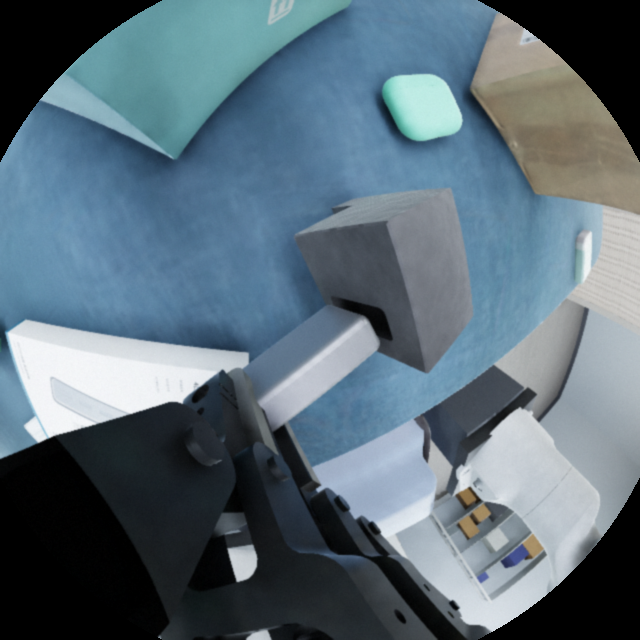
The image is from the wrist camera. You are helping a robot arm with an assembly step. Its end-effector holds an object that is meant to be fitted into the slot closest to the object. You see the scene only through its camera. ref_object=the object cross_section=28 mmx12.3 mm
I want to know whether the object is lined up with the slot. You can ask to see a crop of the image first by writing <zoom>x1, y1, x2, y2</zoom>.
<zoom>210, 250, 410, 450</zoom>
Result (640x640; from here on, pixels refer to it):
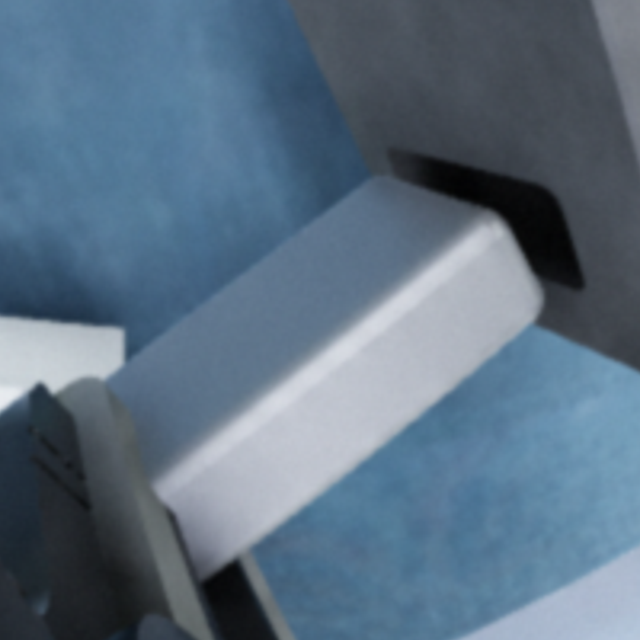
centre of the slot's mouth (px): [477, 213]
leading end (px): [459, 229]
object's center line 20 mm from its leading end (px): [311, 345]
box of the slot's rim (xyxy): [382, 144, 589, 295]
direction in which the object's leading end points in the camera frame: [0.78, -0.59, 0.20]
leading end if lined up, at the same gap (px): [458, 228]
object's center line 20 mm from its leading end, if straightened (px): [314, 344]
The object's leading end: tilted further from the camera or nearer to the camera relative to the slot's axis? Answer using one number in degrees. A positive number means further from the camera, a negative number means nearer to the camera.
-8
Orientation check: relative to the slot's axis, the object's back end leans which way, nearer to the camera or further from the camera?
further
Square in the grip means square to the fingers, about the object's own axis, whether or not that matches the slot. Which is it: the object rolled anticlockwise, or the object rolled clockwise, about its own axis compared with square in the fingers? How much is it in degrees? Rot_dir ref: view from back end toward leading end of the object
7° anticlockwise
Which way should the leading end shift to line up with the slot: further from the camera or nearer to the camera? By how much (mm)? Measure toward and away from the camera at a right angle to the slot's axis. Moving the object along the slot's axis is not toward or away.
0.1 mm further
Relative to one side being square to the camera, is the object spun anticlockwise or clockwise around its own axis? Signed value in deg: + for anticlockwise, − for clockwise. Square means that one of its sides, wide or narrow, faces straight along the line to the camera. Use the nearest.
-27
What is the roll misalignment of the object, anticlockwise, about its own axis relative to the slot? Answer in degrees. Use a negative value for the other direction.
7
